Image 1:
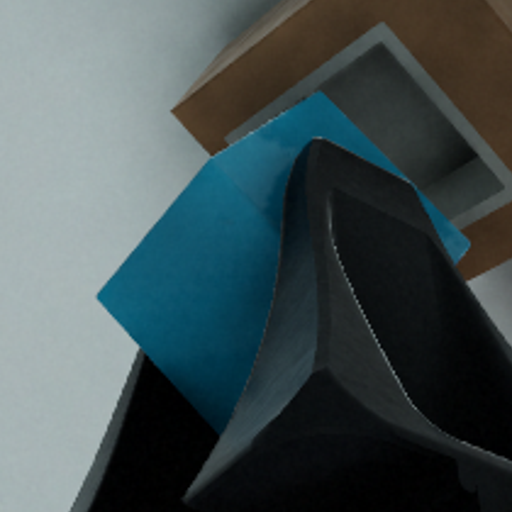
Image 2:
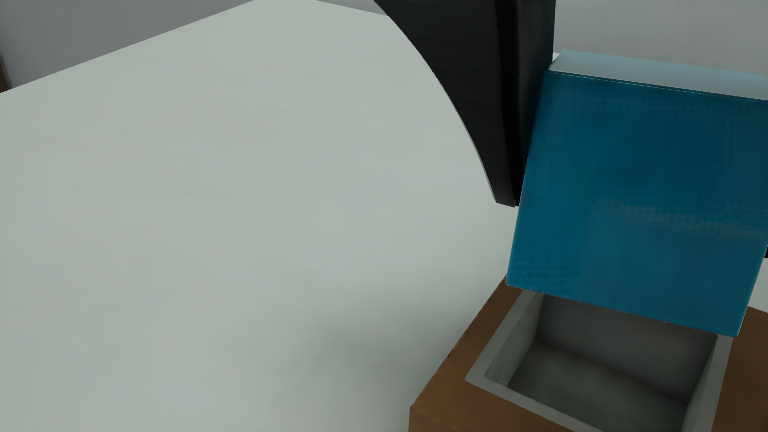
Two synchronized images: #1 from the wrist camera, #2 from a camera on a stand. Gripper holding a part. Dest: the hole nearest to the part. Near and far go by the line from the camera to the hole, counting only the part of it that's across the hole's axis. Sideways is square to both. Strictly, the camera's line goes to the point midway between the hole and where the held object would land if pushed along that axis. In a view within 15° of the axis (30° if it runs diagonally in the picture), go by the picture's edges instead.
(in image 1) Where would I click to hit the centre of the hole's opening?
(369, 164)
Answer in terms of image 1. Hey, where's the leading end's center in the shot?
(333, 226)
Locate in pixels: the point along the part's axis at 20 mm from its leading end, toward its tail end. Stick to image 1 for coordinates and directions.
(285, 270)
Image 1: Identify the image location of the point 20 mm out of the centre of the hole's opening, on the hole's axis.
(349, 214)
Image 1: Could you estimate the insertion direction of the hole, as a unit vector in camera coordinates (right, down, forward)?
[0.29, -0.46, 0.84]
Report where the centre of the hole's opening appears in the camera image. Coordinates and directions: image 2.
(605, 354)
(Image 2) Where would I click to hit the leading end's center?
(616, 268)
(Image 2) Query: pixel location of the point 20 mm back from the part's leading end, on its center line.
(639, 174)
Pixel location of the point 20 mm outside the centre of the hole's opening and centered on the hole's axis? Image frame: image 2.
(626, 285)
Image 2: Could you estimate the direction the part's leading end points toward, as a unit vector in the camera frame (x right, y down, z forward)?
[-0.09, 0.93, 0.36]
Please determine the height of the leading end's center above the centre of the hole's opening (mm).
22.8
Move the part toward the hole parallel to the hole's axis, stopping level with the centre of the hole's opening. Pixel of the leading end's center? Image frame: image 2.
(593, 347)
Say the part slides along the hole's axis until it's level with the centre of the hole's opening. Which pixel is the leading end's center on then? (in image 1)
(357, 168)
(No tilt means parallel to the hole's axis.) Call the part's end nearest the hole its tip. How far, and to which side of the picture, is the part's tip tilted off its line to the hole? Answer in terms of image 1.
14° to the right
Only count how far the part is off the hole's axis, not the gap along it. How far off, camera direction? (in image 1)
2.1 mm too far from the camera.
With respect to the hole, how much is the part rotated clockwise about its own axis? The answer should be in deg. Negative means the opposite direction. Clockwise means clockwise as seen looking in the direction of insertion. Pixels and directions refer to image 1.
-12
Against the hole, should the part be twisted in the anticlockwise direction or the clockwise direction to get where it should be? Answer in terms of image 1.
clockwise
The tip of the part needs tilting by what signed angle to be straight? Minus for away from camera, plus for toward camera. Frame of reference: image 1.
+4°
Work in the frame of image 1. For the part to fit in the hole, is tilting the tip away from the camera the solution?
No
